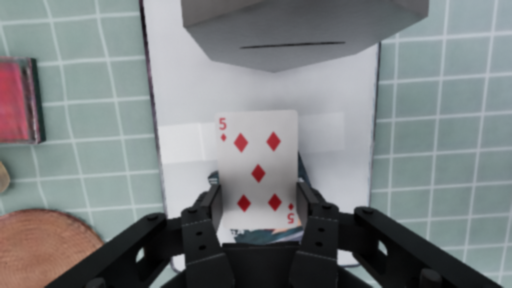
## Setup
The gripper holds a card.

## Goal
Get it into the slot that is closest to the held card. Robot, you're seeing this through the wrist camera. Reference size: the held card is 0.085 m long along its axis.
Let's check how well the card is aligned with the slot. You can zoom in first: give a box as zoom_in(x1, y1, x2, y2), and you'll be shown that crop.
zoom_in(100, 8, 380, 288)
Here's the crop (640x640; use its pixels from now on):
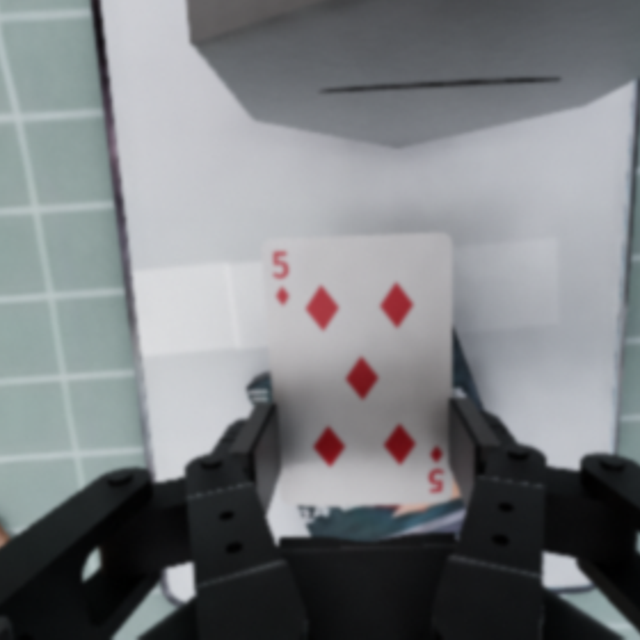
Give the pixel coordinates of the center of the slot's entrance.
(440, 84)
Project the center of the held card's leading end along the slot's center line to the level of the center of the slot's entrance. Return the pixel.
(350, 109)
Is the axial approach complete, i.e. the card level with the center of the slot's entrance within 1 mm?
No
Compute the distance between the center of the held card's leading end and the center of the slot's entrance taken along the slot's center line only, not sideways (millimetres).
34.6 mm
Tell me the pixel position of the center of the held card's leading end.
(356, 235)
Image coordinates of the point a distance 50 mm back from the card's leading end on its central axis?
(362, 400)
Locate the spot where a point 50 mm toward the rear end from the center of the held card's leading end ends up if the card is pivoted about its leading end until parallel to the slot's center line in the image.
(364, 401)
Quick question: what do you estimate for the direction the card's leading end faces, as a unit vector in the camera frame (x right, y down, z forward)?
[-0.03, -0.98, -0.18]
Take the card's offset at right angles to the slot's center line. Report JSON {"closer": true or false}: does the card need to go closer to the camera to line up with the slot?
{"closer": true}
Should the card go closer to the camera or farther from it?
Closer
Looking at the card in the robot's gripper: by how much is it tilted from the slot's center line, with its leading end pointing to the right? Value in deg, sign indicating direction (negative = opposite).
1
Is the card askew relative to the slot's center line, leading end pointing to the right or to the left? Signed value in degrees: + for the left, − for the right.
-1
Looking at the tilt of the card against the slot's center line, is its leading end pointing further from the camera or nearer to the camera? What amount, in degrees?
Nearer, 1°
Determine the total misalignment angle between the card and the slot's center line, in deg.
2°
